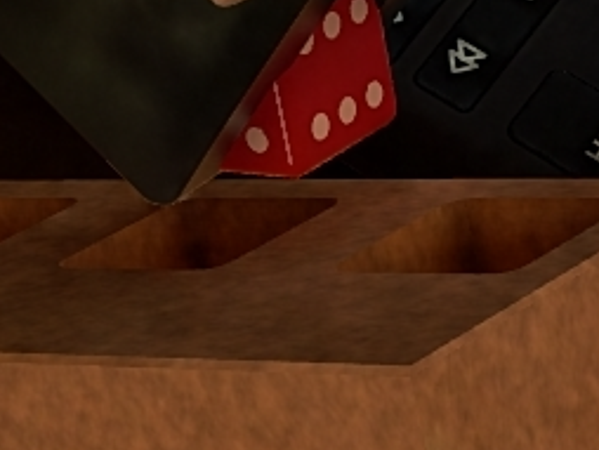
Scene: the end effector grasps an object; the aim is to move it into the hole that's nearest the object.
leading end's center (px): (284, 146)
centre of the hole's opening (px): (198, 232)
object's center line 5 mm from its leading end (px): (273, 87)
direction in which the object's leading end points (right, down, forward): [0.19, 0.94, 0.29]
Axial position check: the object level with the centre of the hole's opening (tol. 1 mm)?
no
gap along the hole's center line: 5.8 mm
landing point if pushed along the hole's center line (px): (299, 216)
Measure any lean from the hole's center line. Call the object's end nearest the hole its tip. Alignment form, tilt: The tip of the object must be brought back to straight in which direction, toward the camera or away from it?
The tip must be brought back 5.2° toward the camera.
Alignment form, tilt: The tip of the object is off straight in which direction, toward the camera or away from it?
The tip is off straight by 5.2° away from the camera.
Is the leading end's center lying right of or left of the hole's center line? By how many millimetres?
right, 8.1 mm
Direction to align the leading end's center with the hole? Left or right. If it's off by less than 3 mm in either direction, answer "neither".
left
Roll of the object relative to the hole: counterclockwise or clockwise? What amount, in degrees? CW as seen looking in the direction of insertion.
clockwise, 1.0°
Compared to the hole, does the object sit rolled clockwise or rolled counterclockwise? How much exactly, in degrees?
clockwise, 1.0°
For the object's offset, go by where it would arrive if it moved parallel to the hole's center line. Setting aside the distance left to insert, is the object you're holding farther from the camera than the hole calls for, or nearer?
Nearer
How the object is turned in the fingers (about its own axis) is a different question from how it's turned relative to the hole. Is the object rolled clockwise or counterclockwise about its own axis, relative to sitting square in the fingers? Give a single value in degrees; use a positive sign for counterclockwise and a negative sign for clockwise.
-2.0
